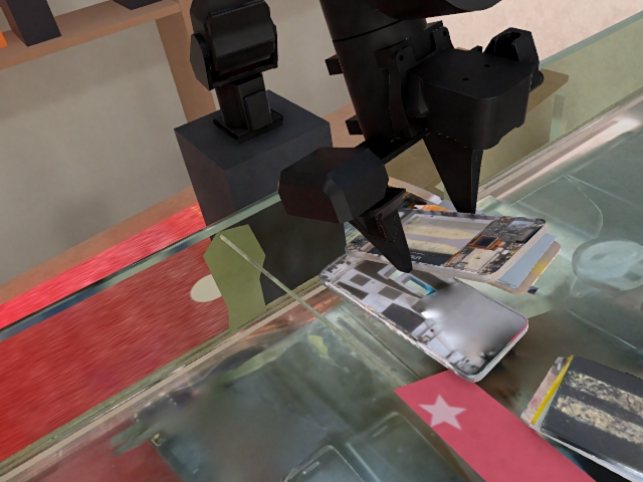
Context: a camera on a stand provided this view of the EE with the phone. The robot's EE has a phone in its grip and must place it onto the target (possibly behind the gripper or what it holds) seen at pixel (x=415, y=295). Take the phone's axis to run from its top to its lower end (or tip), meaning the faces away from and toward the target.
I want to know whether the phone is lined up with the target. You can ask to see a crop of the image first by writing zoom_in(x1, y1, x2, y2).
zoom_in(243, 82, 643, 482)
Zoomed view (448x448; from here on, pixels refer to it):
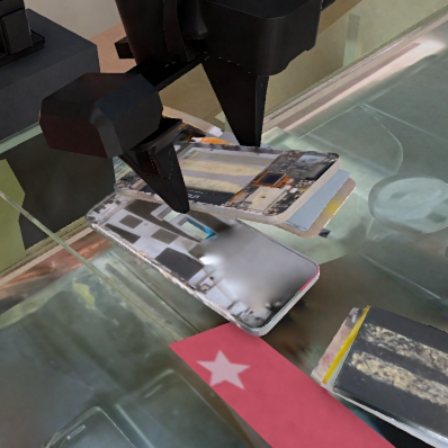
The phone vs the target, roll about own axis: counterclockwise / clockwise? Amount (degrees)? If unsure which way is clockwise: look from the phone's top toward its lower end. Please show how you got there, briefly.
Across its lower end, its midline runs from (183, 209) to (248, 153)
Matched to the target, that would run from (182, 208) to (250, 153)
So it's rolled about 2° counterclockwise
=> counterclockwise, 2 degrees
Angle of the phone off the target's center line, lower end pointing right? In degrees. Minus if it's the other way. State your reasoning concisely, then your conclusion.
Lower end at (217, 180)
10 mm back along its center line: (213, 166)
If it were straight, that would be at (217, 168)
The difference has a component of 4.1 px left
At about 1.61 px/mm, that's 4.1 / 1.61 = 2.5 mm
Its top leans asin(2.5 / 10) = 14° that way, so its lower end points right
=> 14
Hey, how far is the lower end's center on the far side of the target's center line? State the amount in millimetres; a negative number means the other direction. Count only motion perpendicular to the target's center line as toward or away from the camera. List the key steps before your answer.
Lower end at (217, 180), target at (193, 239)
Gap along the axis ≈ 31.2 mm
Pushed straight on, it lands at (217, 215)
Its miss has a component of 23.3 px to the far side
Scale that way ≈ 1.06 px/mm
Offset = 23.3 / 1.06 = 22.0 mm
=> 22.0
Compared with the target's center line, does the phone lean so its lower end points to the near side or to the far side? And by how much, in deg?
near side, 12 degrees
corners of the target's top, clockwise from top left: (78, 215), (144, 168), (327, 266), (260, 335)
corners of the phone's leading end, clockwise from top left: (111, 194), (173, 146), (346, 162), (280, 227)
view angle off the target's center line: 45 degrees
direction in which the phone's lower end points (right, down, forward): [0.35, 0.85, 0.39]
